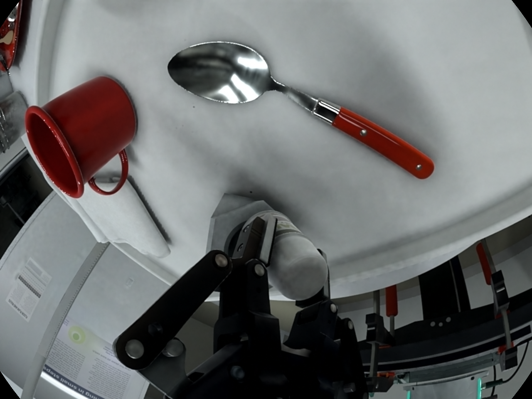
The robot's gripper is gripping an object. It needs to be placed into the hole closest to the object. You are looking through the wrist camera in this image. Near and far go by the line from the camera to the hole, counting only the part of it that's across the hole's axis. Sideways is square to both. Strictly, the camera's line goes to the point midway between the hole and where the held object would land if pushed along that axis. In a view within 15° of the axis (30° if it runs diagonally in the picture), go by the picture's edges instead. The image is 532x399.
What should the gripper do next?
Swing the object's rear end 12.7 deg toward the top of the picture, pivoting on its leading end. Shift the object 13.7 mm toward the bottom of the picture and 3.2 mm to the near side. Then slide it straight in.
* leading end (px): (268, 238)
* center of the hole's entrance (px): (255, 251)
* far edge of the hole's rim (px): (279, 260)
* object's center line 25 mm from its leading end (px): (278, 249)
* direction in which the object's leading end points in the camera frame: [-0.27, -0.14, 0.95]
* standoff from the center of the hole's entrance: 5.4 mm
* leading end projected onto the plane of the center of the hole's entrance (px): (265, 237)
